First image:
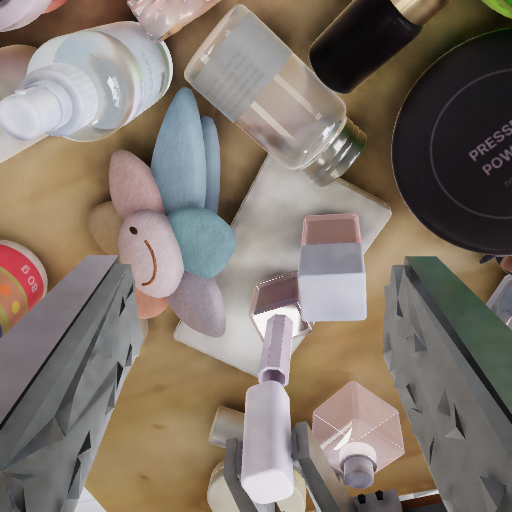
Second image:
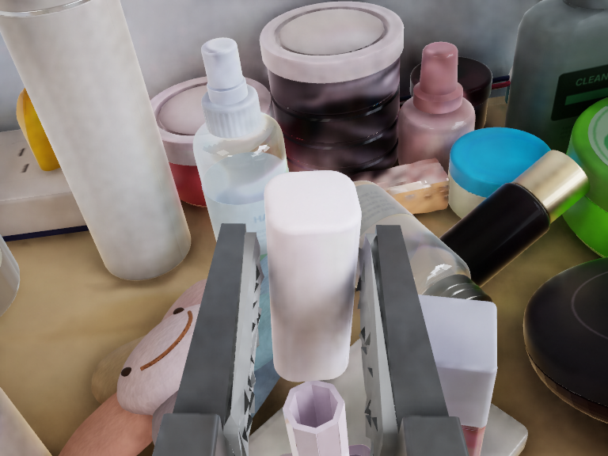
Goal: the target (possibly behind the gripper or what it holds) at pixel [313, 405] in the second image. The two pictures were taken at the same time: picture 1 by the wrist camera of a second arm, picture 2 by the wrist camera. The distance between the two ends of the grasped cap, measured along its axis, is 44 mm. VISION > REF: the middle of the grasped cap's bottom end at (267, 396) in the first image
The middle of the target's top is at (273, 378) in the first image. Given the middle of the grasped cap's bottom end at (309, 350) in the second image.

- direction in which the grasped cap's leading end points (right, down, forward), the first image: [0.02, -0.47, 0.88]
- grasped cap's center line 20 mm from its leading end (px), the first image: (267, 434)
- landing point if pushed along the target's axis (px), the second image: (315, 389)
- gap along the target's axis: 1.53 cm
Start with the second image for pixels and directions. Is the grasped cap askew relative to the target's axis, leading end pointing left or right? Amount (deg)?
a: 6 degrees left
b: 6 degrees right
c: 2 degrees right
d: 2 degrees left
a
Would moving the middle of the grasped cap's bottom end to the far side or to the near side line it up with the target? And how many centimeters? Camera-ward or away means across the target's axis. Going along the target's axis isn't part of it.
near side, 0.41 cm
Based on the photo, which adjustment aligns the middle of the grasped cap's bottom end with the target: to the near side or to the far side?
near side
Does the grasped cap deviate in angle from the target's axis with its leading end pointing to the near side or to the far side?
far side
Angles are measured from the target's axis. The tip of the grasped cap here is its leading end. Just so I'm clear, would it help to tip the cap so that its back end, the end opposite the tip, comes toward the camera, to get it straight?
No
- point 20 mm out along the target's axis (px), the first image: (268, 412)
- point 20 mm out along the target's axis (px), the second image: (305, 352)
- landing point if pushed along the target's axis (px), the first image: (271, 371)
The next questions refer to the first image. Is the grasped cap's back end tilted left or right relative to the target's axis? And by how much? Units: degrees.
right, 6 degrees
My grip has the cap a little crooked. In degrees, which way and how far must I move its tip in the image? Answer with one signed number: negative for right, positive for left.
-6°
